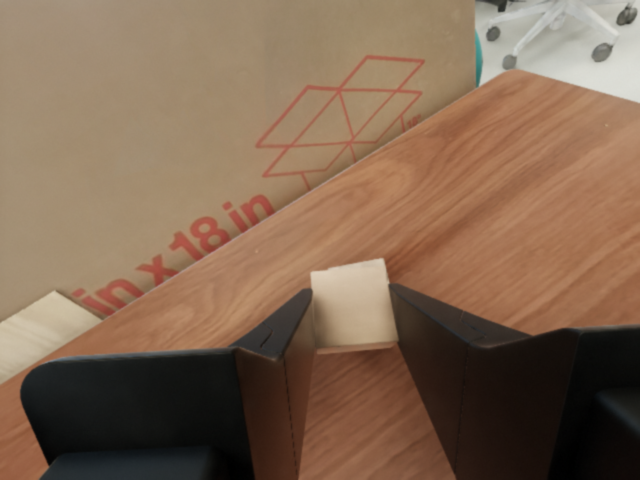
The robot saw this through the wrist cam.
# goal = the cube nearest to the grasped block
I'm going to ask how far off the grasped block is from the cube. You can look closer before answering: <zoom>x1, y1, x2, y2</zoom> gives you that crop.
<zoom>270, 200, 550, 480</zoom>
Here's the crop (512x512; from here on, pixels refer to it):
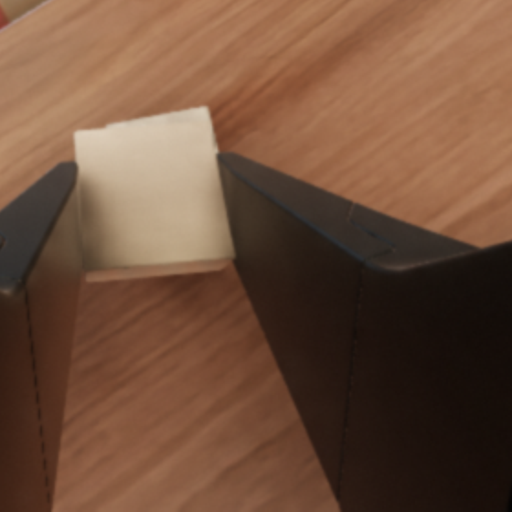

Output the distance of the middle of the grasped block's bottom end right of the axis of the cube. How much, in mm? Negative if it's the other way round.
-8.2

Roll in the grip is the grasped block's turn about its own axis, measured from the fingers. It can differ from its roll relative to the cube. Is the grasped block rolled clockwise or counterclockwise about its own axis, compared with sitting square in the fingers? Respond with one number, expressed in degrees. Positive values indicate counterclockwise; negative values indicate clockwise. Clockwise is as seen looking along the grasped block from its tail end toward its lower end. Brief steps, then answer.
Across its lower end, its midline runs from [81, 215] to [209, 204]
Square in the fingers, that would run from [81, 213] to [210, 206]
So it's rolled about 2° counterclockwise
Answer: 2

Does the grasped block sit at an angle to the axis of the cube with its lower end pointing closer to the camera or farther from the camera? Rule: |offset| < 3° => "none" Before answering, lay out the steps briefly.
Lower end at [145, 209]
10 mm back along its center line: [148, 197]
If it were straight, that would be at [137, 193]
The difference has a component of 7.9 px closer to the camera
At about 4.54 px/mm, that's 7.9 / 4.54 = 1.7 mm
Its tail end leans asin(1.7 / 10) = 10° that way, so its lower end points farther from the camera
Answer: farther

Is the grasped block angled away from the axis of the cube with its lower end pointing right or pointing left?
left

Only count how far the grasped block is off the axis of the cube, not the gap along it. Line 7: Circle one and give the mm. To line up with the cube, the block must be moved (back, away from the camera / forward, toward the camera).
Back, away from the camera, 14.2 mm

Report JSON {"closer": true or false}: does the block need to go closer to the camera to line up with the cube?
{"closer": false}
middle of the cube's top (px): [162, 162]
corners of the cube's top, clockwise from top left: [104, 123], [207, 103], [231, 208], [113, 226]
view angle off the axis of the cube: 26°
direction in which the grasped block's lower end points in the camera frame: [0.03, 0.49, 0.87]
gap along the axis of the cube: 10.4 mm
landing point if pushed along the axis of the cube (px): [153, 225]
